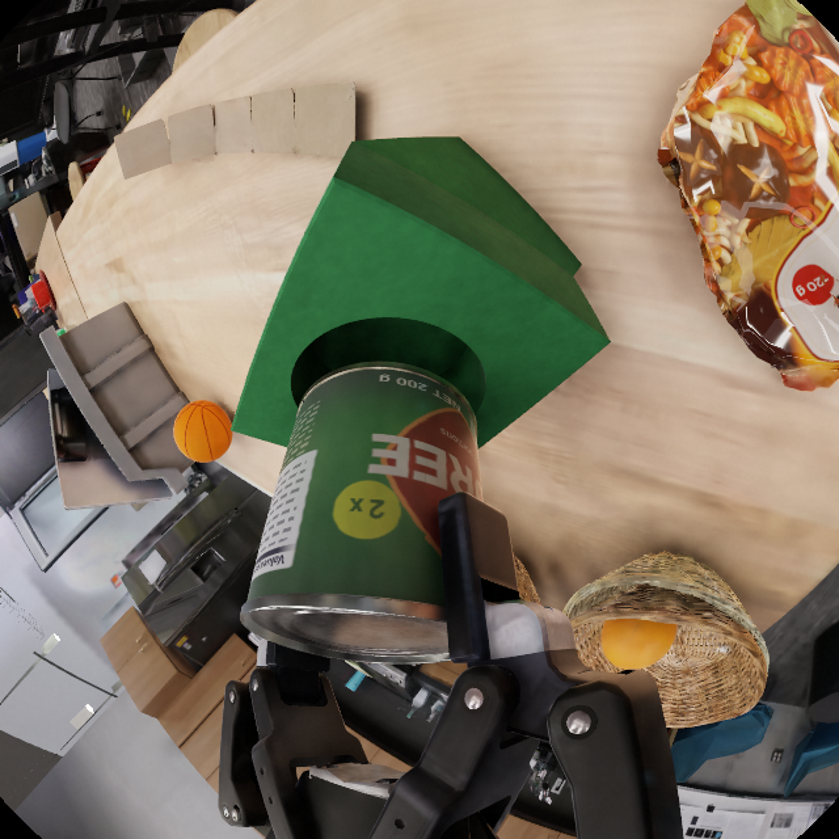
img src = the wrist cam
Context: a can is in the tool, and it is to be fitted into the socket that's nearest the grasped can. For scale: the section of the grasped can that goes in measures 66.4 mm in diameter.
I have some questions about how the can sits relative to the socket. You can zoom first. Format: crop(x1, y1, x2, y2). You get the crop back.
crop(170, 150, 660, 640)
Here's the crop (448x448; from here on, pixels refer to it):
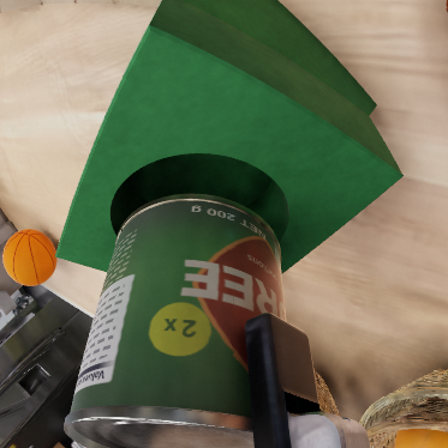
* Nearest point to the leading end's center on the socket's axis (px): [199, 240]
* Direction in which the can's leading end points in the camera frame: [0.02, -0.71, 0.70]
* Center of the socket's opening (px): [199, 224]
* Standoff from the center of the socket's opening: 7.8 mm
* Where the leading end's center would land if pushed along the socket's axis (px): [197, 243]
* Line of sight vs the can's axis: 48°
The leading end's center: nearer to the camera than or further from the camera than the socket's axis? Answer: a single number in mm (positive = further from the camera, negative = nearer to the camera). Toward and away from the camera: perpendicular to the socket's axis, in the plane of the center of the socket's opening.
12.2
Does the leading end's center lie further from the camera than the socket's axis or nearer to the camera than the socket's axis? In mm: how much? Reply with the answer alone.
Further, 12.2 mm
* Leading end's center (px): [197, 259]
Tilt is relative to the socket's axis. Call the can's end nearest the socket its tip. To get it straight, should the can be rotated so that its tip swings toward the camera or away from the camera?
Toward the camera
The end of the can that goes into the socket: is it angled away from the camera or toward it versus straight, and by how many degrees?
Away from the camera, 7°
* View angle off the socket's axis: 49°
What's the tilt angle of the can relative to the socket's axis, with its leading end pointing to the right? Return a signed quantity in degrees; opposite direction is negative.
4
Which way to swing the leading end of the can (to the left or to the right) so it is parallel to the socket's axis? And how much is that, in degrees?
Left, 4°
